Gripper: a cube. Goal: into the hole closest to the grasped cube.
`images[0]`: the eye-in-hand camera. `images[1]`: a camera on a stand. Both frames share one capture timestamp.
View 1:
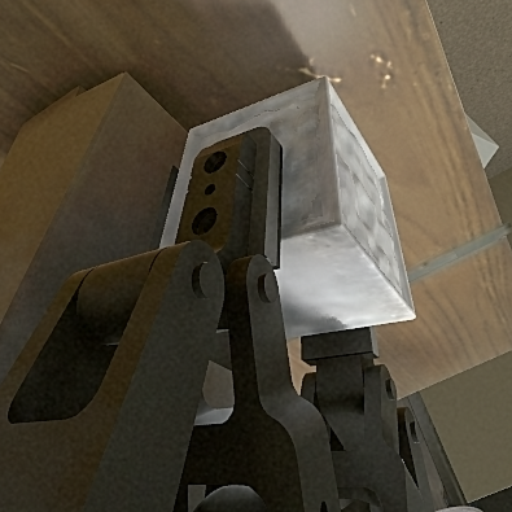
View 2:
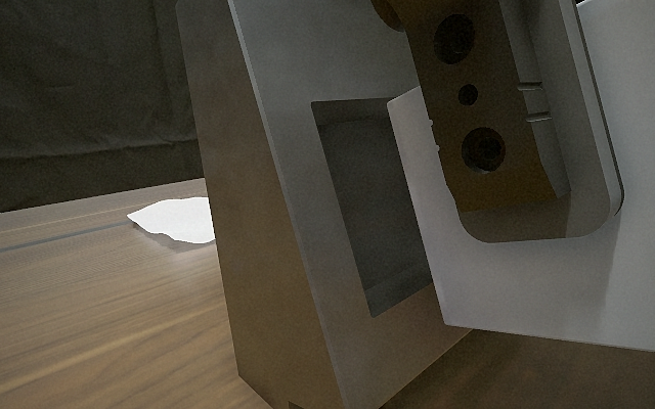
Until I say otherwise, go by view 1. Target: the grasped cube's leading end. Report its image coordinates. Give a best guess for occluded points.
(222, 233)
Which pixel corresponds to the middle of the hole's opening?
(206, 267)
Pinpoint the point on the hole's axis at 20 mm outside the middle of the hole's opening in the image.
(254, 256)
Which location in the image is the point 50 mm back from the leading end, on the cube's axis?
(364, 195)
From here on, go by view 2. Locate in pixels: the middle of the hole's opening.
(413, 187)
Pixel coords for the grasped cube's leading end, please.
(476, 191)
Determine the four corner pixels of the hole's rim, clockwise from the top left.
(309, 101), (443, 94), (487, 249), (371, 319)
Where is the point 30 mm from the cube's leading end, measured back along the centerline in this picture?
(613, 163)
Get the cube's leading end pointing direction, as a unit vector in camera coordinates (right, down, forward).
[-0.59, 0.16, 0.79]
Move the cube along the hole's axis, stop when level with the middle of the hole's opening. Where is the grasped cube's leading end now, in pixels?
(437, 200)
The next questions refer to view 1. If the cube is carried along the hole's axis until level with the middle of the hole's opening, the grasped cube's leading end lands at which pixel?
(193, 240)
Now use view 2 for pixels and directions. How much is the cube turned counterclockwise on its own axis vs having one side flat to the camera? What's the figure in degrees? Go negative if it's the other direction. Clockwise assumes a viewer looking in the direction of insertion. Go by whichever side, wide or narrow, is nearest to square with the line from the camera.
4.6
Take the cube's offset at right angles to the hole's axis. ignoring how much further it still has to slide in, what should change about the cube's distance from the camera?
make it closer
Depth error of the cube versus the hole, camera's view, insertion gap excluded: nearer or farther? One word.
farther
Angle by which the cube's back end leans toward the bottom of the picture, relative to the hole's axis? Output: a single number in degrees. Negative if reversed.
0.5
